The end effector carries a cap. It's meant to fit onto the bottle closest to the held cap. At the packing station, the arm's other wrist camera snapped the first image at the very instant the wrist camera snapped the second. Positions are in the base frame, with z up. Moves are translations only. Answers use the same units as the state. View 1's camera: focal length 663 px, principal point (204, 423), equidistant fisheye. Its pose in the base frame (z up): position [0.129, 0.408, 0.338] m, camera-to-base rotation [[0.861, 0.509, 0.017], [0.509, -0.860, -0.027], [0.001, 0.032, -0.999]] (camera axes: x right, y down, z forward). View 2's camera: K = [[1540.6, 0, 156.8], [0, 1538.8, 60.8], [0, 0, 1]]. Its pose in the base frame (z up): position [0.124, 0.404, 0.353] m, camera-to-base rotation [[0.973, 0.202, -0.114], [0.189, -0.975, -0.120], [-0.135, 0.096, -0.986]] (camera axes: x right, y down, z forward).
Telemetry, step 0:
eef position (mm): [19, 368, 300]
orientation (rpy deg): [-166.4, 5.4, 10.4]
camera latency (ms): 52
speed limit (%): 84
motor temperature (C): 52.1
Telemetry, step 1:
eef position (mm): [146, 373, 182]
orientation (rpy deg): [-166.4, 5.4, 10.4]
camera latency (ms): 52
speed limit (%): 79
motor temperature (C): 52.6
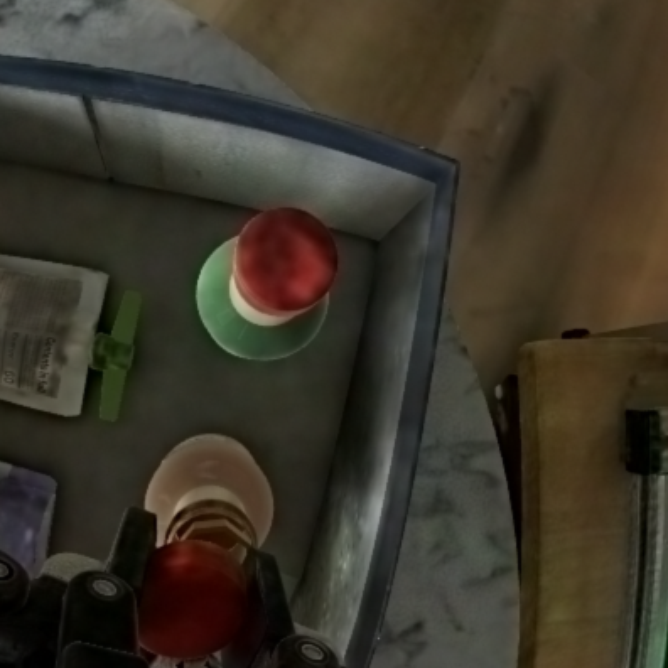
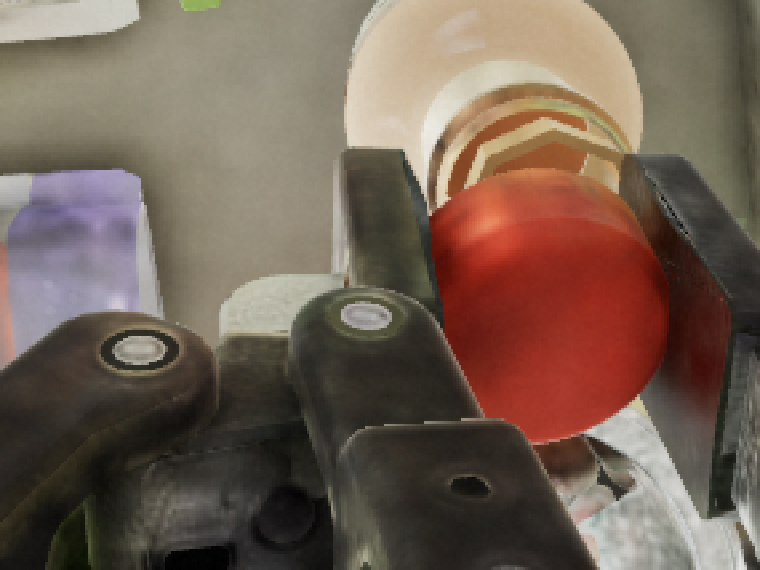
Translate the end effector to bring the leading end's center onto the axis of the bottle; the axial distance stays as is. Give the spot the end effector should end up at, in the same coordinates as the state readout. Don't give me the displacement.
[151, 377, 182]

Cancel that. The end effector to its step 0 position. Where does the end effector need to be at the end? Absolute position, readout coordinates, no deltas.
[19, 368, 300]

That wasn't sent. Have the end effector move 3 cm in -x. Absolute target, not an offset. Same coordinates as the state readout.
[116, 373, 182]
